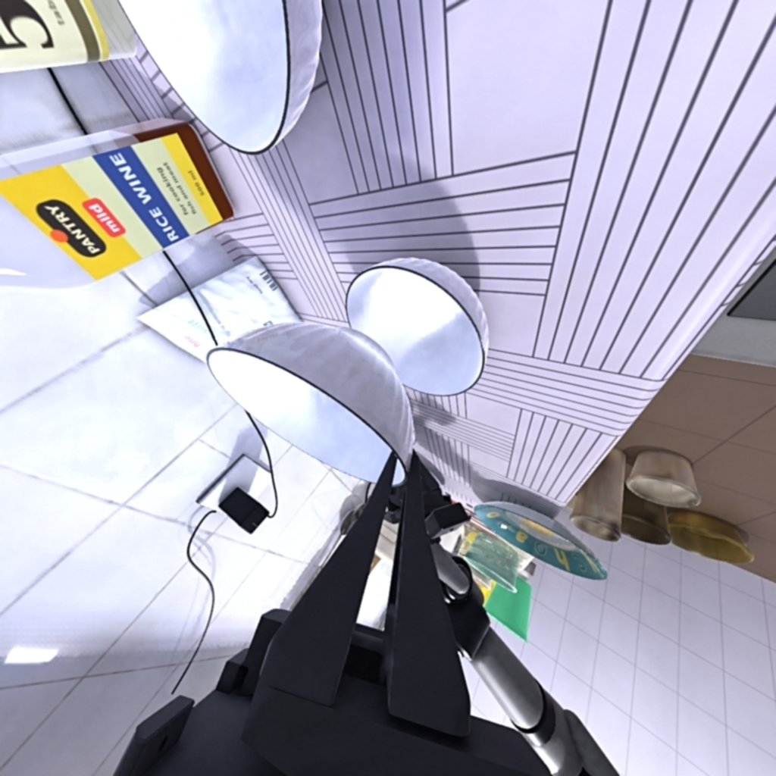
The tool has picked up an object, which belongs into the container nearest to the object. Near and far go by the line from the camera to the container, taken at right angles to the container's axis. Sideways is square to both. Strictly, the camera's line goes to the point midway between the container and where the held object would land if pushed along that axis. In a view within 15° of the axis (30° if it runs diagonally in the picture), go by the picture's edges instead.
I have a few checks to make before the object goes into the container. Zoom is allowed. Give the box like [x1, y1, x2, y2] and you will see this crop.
[220, 140, 600, 520]
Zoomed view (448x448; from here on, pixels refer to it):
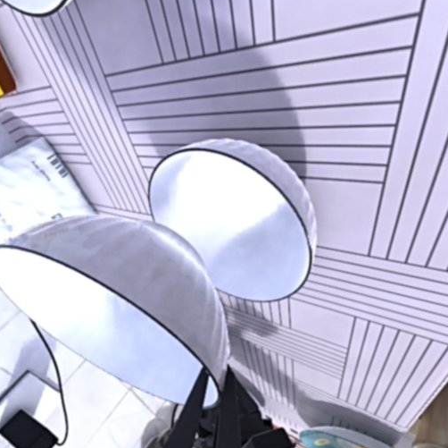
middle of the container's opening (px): (220, 239)
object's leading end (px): (162, 260)
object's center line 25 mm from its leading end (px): (138, 293)
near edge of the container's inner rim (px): (273, 186)
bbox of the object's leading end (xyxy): [119, 219, 207, 293]
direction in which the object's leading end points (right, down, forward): [0.43, -0.74, 0.52]
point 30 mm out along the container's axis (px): (194, 271)
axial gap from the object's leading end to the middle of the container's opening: 40.8 mm
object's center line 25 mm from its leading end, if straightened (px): (133, 292)
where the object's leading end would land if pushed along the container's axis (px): (202, 216)

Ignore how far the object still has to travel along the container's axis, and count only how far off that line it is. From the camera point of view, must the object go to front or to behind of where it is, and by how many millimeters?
To behind, 5.0 mm

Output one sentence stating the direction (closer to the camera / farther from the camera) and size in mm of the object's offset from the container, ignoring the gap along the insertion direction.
The object is 5.0 mm closer to the camera.

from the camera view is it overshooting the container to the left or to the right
to the left

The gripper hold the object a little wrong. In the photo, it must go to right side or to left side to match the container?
Right side

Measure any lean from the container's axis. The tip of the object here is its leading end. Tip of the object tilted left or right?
Left

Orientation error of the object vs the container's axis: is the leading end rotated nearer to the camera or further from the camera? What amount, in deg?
6° further

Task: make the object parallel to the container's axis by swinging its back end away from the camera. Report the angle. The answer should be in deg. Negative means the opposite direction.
6
